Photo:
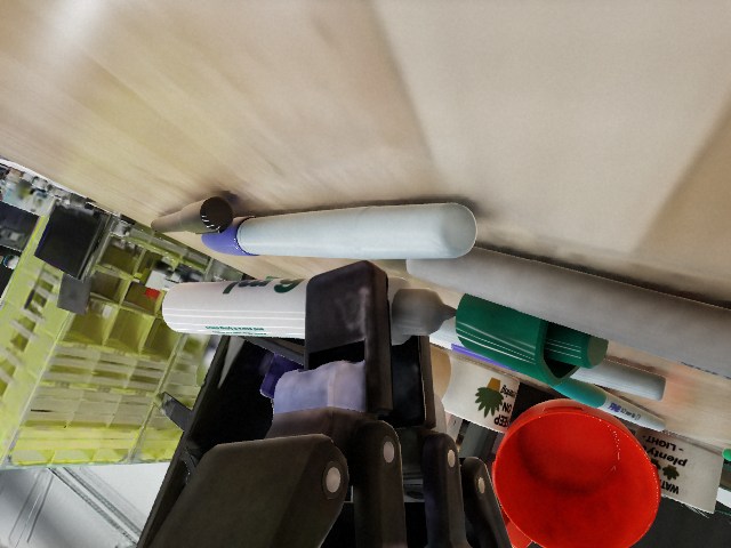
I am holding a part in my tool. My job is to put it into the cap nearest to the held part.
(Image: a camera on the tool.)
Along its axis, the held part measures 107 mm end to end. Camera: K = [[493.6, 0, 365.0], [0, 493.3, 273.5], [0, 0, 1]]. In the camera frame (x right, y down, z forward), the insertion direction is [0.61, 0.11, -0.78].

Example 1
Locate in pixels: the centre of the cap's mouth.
(477, 316)
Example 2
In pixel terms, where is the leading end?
(458, 312)
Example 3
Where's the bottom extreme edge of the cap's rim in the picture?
(471, 347)
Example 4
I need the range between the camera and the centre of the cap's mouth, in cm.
11.6 cm
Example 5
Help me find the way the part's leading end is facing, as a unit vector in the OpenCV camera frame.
[0.82, -0.03, -0.57]
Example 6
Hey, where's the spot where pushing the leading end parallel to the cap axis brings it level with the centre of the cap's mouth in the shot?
(478, 317)
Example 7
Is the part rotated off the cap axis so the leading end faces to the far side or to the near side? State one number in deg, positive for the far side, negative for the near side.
16
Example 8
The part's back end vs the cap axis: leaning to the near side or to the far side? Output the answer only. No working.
near side
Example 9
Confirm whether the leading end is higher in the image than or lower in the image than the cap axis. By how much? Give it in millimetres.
lower, 0.1 mm
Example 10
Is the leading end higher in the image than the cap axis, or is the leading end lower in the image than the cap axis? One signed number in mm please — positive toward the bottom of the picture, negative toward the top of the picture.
0.1
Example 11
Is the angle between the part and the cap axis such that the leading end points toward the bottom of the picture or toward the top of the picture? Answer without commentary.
up
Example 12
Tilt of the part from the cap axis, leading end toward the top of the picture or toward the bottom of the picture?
up
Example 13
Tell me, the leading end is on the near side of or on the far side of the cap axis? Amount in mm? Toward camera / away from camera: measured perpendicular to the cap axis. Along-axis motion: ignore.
far side, 0.2 mm
